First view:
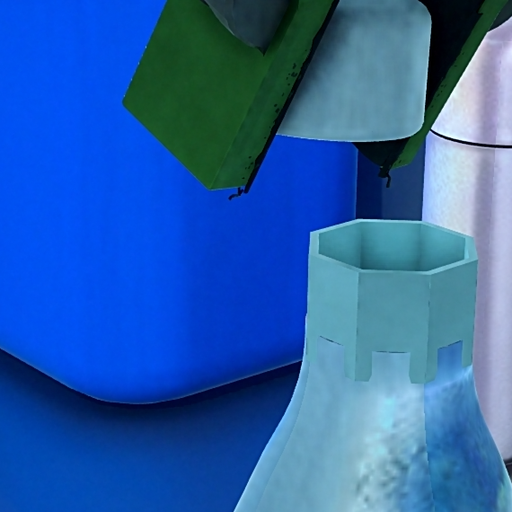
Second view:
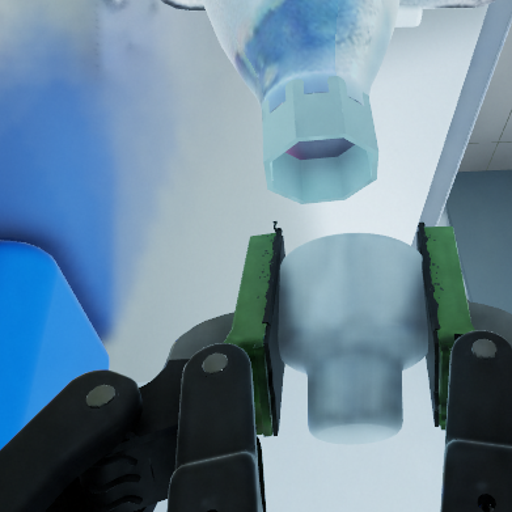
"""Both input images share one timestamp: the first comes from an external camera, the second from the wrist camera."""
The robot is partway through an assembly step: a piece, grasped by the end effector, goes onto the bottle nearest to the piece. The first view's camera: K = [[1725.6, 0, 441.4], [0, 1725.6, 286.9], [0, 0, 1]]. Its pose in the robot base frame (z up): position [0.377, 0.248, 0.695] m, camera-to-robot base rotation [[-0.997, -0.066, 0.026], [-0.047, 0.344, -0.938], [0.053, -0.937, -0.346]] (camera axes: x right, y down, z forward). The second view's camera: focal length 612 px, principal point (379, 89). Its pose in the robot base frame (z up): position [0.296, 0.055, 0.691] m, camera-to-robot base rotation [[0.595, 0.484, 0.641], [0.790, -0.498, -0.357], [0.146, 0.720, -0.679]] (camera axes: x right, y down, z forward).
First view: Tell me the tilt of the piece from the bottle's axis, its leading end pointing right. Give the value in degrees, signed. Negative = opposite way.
-3
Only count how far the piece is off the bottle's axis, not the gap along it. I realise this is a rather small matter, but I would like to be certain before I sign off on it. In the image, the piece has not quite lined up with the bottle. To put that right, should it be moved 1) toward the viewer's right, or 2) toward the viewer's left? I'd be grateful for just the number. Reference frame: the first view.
1
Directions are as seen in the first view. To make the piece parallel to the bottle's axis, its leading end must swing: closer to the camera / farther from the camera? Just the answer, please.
farther
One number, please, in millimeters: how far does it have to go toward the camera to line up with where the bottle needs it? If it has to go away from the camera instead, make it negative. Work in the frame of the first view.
+5 mm
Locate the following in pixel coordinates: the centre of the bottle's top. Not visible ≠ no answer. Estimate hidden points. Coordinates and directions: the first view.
(393, 245)
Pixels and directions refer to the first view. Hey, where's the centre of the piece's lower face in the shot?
(315, 122)
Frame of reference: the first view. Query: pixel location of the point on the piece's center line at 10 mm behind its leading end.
(321, 61)
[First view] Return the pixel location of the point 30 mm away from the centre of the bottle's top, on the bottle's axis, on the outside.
(401, 65)
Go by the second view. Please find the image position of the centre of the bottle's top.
(322, 171)
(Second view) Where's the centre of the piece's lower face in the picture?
(353, 266)
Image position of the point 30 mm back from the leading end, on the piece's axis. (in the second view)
(355, 402)
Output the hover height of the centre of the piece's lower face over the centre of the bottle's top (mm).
19 mm
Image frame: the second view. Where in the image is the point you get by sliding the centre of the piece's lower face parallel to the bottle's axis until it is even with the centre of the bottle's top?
(344, 199)
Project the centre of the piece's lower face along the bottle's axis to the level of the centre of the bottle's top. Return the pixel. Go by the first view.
(312, 231)
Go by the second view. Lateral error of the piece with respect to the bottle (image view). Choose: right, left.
Right
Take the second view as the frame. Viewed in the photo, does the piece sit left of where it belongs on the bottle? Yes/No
No
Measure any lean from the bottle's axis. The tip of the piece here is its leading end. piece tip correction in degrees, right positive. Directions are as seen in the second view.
-6
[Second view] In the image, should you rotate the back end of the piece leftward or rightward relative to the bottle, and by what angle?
Rightward, 6°
